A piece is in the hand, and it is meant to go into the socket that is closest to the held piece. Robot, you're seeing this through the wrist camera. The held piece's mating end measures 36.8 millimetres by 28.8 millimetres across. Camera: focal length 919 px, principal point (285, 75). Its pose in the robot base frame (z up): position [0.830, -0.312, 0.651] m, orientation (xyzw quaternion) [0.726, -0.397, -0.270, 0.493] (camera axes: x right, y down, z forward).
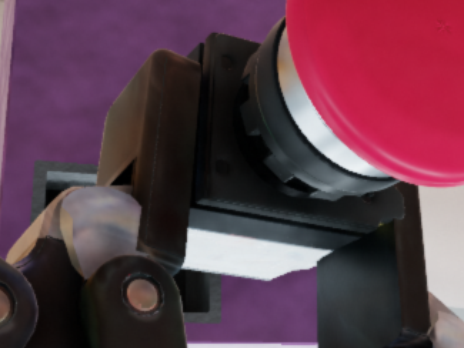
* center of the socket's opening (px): (129, 242)
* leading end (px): (195, 199)
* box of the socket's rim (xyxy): [38, 170, 209, 312]
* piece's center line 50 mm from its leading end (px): (325, 109)
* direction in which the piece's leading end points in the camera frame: [-0.48, 0.38, 0.79]
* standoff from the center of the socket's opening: 31 mm
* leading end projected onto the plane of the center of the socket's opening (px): (150, 229)
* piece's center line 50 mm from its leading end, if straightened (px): (304, 126)
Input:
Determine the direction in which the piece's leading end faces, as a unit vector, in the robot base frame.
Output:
[-1.00, -0.07, 0.07]
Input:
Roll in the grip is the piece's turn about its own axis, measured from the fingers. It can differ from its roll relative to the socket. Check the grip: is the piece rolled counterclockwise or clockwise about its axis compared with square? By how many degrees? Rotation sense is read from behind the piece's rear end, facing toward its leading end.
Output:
counterclockwise, 8°
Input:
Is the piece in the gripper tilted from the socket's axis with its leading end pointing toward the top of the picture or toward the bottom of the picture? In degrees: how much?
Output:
down, 4°
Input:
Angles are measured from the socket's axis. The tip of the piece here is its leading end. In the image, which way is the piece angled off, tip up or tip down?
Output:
Tip down
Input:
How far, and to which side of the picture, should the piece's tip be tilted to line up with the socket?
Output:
4° to the right
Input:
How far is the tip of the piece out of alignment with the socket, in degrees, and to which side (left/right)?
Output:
4 degrees, left
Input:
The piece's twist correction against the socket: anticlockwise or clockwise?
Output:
The twist correction is anticlockwise.
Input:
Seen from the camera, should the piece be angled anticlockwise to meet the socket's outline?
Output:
Yes
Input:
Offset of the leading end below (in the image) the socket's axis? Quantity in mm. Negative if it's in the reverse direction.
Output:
-3
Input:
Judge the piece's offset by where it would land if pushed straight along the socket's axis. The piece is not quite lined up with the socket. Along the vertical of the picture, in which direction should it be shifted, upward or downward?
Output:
Downward
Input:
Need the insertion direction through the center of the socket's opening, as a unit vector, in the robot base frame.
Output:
[-0.99, -0.14, 0.00]
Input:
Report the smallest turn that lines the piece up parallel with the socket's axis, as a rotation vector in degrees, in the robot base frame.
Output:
[1, -4, 4]
